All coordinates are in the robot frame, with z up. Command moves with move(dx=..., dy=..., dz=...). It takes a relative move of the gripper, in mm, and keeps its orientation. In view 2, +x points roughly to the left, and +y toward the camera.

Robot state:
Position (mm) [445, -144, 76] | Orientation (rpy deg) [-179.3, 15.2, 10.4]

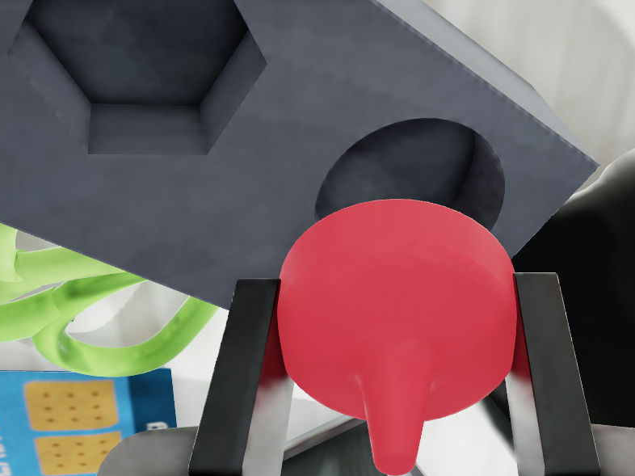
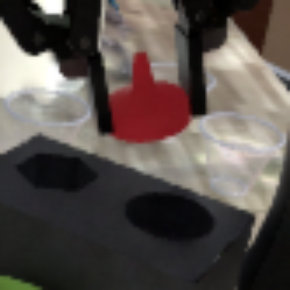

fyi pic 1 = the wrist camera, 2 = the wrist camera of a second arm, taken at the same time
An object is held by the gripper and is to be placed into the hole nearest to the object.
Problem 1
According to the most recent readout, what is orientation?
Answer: [-179.3, 15.2, 10.4]
